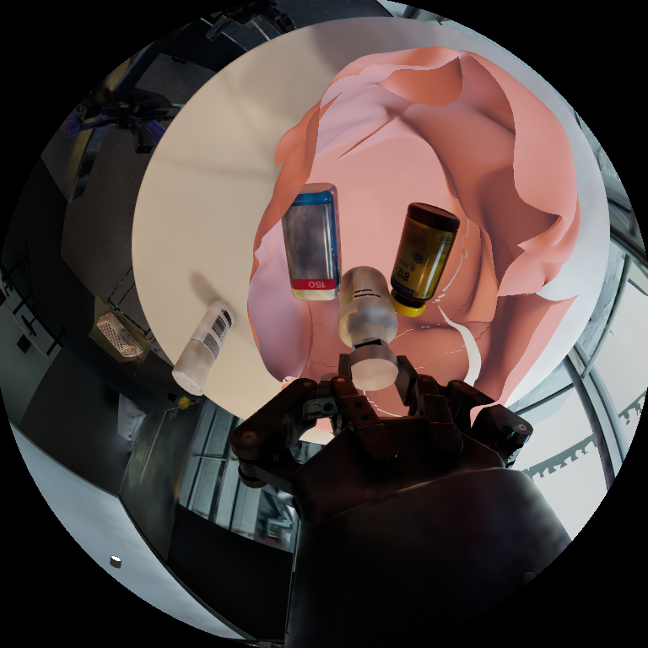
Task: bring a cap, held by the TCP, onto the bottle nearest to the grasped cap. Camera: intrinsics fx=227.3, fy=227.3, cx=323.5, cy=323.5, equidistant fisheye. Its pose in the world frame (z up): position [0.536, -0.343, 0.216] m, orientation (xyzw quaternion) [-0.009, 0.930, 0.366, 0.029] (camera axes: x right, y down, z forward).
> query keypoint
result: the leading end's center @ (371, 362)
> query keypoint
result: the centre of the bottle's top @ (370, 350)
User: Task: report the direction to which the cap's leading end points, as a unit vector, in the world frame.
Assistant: [-0.03, 0.06, -1.00]
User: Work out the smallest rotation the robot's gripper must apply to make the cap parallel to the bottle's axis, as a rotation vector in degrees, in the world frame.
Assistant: [-4, -1, 0]
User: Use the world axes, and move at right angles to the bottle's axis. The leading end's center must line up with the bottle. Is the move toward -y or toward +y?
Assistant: +y
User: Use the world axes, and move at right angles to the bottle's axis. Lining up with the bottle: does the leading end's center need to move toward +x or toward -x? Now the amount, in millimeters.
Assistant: 0.3 mm -x
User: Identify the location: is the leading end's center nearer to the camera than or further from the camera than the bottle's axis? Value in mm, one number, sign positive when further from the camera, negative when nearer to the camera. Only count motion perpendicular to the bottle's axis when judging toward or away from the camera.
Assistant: -1.9
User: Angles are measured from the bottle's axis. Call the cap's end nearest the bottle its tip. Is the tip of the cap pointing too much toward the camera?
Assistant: No
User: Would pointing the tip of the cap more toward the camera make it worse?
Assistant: No
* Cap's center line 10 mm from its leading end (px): (372, 372)
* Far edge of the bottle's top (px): (371, 361)
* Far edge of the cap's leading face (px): (373, 377)
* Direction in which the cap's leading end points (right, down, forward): [0.09, -0.63, 0.77]
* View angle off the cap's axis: 49°
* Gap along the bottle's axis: 13.9 mm
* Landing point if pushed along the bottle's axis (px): (370, 348)
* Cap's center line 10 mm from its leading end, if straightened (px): (372, 373)
